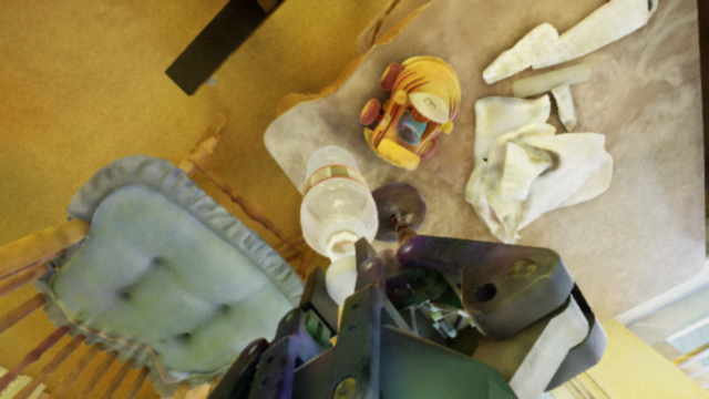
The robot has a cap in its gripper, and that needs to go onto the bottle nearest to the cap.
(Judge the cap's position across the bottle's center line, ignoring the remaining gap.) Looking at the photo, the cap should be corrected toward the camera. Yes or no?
No
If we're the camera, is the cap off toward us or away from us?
toward us
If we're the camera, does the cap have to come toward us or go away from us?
away from us
